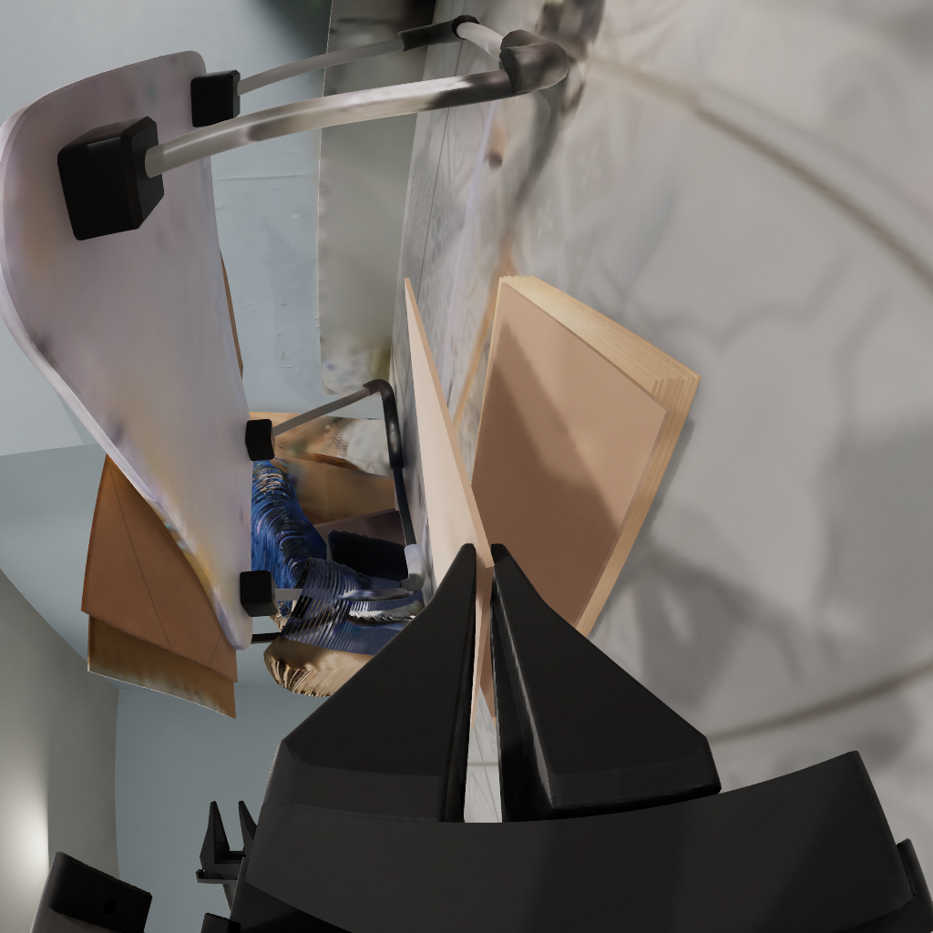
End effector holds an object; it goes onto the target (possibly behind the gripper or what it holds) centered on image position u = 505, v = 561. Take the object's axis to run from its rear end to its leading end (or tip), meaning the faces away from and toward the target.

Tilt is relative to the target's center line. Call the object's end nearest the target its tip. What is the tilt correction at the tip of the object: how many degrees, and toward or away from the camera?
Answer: 9° away from the camera

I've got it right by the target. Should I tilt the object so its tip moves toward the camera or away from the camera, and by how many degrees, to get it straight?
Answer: Tip away from the camera, 9°

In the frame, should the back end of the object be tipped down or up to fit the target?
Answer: up

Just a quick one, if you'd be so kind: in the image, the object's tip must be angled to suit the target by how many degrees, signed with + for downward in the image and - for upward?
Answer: +3°

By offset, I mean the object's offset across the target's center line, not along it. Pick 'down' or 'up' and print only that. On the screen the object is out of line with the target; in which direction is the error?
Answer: down

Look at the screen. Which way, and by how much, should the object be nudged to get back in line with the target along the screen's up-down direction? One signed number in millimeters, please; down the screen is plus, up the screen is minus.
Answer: -1 mm

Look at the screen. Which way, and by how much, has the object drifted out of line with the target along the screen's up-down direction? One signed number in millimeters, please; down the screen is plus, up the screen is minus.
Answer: +1 mm
